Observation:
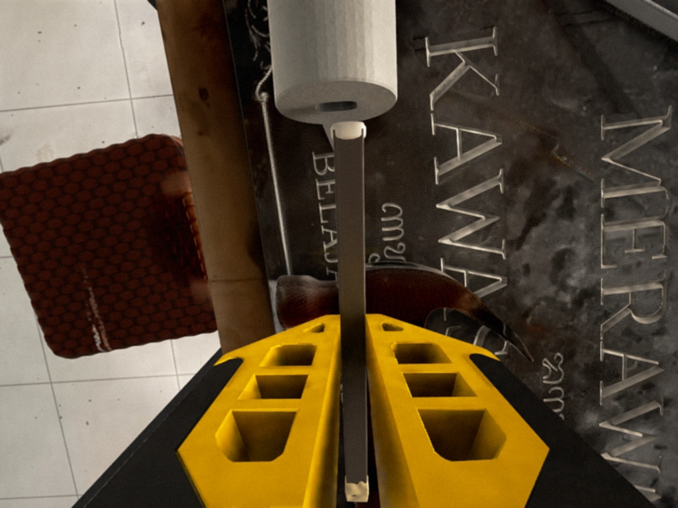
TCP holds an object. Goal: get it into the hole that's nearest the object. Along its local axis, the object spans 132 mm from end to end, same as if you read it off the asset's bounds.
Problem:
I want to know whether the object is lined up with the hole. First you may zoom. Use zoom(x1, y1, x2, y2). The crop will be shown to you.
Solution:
zoom(270, 60, 490, 280)
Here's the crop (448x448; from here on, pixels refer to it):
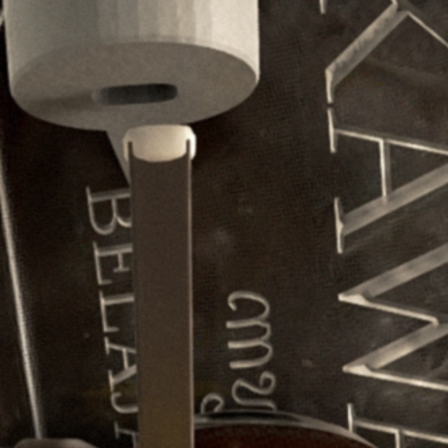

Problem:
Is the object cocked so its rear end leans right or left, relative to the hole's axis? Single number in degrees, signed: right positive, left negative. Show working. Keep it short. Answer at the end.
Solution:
Leading end at (158, 127)
30 mm back along its center line: (164, 353)
If it were straight, that would be at (169, 355)
The difference has a component of 4.2 px left
At about 7.13 px/mm, that's 4.2 / 7.13 = 0.6 mm
Its rear end leans asin(0.6 / 30) = 1° that way, so its leading end points right
So: -1

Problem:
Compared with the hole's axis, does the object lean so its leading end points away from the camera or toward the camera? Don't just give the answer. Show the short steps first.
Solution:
If it were straight, the object would be seen about 74° from end-on
It's seen about 80° from end-on
Its rear end leans 80 - 74 = 6° away from the camera, so its leading end points toward the camera
So: toward

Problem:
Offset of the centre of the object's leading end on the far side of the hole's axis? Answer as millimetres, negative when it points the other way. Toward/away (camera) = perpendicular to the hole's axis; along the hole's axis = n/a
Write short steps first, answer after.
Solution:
Leading end at (158, 127), hole at (134, 94)
Gap along the axis ≈ 4.7 mm
Pushed straight in, it lands at (157, 88)
Its miss has a component of 4.5 px toward the camera
Scale that way ≈ 2.72 px/mm
Offset = 4.5 / 2.72 = 1.7 mm
So: -1.7

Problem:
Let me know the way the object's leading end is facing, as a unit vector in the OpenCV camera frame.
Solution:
[-0.03, -0.97, -0.24]

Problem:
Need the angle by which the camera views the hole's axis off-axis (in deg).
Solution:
72°

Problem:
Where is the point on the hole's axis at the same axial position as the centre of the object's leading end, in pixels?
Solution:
(136, 132)
